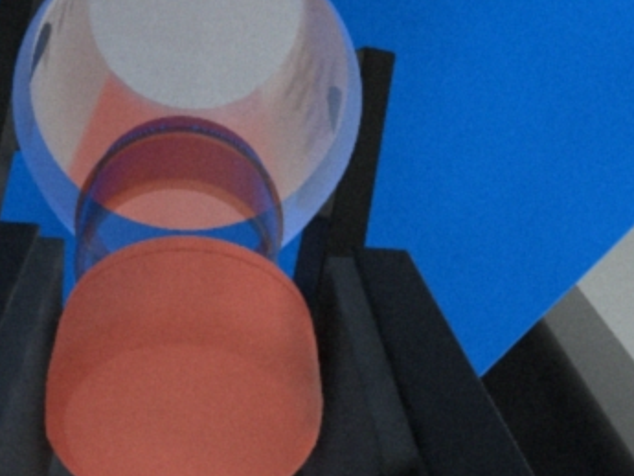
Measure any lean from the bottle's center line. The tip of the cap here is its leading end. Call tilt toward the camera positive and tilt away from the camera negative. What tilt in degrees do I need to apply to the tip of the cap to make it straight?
-11°
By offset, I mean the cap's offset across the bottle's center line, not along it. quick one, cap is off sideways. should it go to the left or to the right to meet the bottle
to the left
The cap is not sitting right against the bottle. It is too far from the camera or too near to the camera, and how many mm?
Too far from the camera, by 4 mm.
